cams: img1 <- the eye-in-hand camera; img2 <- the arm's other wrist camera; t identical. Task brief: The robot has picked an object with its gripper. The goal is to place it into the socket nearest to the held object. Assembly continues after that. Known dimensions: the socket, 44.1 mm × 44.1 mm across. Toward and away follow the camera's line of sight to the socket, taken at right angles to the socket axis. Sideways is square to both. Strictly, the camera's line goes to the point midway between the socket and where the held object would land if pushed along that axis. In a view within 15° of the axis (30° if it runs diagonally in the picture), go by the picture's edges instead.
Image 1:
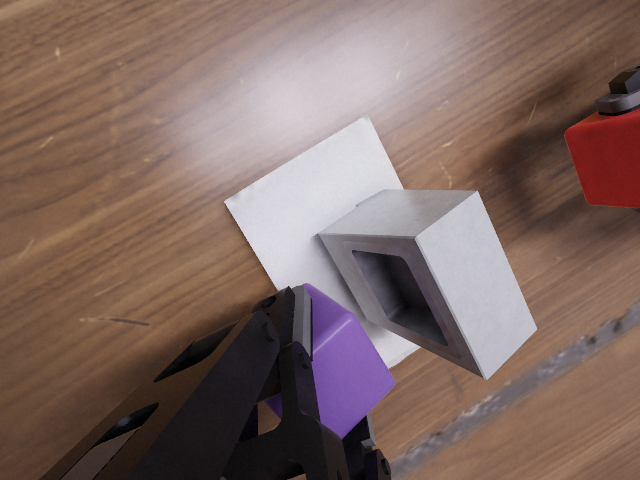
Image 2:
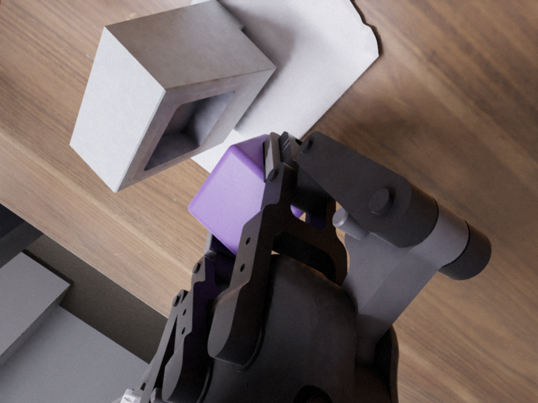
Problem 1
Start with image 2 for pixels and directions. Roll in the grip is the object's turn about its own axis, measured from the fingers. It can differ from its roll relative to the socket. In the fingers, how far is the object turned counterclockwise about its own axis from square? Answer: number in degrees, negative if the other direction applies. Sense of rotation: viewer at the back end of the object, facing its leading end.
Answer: -1
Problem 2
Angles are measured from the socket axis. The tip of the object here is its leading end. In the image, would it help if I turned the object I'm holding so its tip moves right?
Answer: Yes
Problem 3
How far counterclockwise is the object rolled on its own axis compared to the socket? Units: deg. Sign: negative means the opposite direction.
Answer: -10
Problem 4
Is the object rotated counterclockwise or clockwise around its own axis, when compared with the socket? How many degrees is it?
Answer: 10° clockwise
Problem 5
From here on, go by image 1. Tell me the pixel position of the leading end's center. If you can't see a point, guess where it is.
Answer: [350, 327]
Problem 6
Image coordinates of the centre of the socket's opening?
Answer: [395, 293]
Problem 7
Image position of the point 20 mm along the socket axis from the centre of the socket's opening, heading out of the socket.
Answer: [361, 320]
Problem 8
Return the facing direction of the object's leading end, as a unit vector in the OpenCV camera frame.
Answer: [0.76, -0.59, 0.27]
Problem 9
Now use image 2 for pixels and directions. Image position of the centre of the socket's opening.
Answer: [190, 130]
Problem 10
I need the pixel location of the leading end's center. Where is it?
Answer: [227, 168]
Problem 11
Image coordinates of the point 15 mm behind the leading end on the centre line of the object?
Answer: [249, 188]
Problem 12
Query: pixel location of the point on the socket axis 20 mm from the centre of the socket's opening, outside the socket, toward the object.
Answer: [218, 159]
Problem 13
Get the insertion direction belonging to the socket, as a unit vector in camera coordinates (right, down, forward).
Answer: [-0.69, -0.72, 0.03]
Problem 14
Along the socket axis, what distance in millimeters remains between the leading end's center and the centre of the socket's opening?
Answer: 26 mm
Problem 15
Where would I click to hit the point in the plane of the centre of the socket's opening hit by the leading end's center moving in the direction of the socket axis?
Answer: [191, 130]
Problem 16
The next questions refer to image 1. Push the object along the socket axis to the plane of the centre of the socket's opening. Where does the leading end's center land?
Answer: [394, 293]
